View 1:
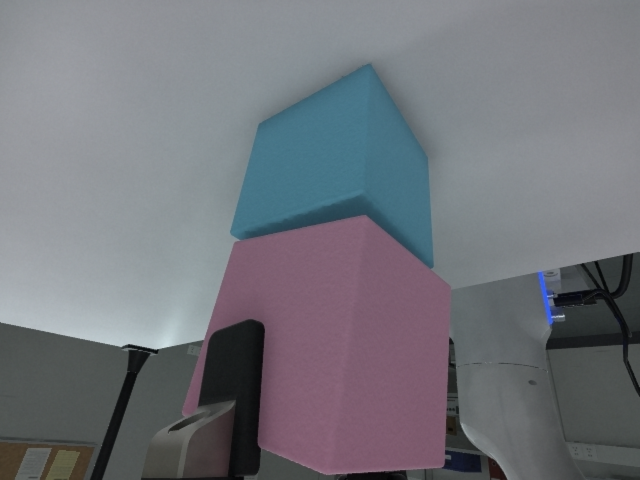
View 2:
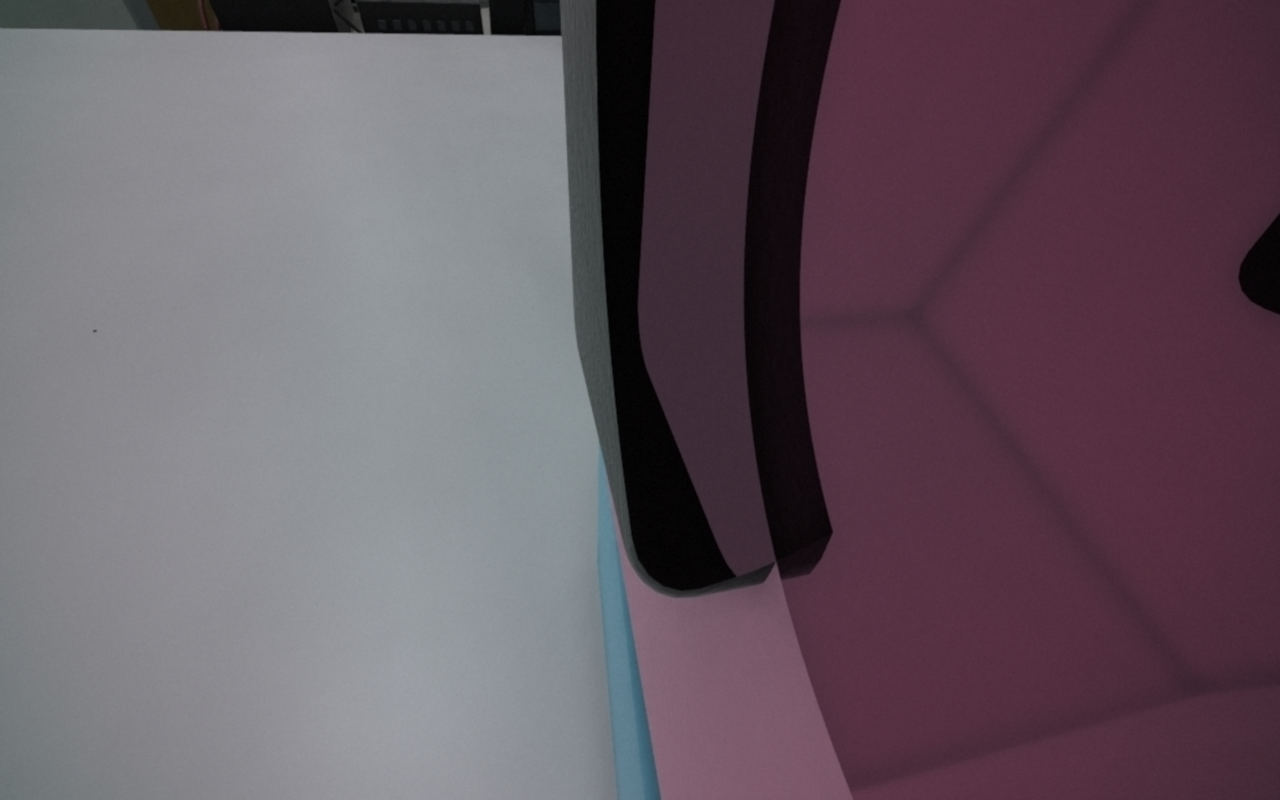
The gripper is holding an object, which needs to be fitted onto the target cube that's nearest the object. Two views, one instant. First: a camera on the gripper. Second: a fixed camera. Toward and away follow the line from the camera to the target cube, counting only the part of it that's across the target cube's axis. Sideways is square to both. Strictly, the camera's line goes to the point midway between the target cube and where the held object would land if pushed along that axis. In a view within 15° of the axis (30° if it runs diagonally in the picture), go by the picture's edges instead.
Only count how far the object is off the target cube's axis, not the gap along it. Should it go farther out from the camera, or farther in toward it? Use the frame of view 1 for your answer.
Farther out from the camera, 3 mm.
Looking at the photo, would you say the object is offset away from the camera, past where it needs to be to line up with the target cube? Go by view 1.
No
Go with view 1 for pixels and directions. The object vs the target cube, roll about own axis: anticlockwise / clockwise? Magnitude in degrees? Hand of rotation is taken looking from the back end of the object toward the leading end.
anticlockwise, 4°
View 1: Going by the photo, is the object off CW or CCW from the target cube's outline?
It's off 4° CCW.
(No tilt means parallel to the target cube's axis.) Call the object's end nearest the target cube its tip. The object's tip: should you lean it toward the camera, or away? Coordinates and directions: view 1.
away
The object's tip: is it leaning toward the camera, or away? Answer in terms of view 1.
toward
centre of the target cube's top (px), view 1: (334, 252)
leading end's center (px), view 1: (342, 262)
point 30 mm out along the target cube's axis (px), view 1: (327, 327)
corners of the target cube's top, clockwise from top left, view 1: (226, 234), (362, 190), (435, 269), (318, 288)
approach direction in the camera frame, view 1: [0.10, -0.88, 0.47]
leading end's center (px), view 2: (834, 482)
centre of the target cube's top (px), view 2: (838, 536)
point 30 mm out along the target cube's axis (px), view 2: (955, 373)
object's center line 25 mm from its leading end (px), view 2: (947, 355)
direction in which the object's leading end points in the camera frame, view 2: [-0.11, 0.61, 0.78]
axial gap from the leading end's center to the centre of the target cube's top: 6 mm
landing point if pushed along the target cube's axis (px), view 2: (820, 505)
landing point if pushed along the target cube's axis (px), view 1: (344, 249)
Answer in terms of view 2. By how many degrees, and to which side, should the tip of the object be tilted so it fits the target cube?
6° to the right
